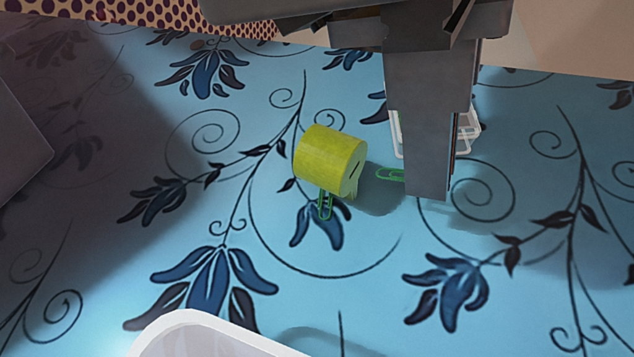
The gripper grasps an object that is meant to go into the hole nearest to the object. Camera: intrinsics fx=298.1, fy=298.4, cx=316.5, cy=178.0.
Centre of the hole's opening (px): (354, 169)
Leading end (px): (375, 171)
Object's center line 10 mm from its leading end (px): (397, 174)
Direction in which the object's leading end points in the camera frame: [-0.82, -0.14, 0.56]
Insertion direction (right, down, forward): [-0.85, -0.38, 0.36]
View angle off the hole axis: 75°
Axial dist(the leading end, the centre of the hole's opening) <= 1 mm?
No
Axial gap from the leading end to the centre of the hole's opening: 10.1 mm
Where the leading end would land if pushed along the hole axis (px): (356, 163)
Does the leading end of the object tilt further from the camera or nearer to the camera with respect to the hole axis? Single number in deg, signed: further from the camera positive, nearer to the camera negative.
13
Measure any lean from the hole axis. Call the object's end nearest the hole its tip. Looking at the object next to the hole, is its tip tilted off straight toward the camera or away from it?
Its tip is tilted off away from the camera.
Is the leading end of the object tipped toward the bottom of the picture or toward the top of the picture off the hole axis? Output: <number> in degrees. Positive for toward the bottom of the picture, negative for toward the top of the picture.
13
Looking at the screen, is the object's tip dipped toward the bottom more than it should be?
Yes
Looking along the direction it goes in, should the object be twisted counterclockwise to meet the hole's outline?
Yes.
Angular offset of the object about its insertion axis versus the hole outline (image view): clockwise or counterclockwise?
clockwise
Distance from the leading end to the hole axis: 3.2 mm
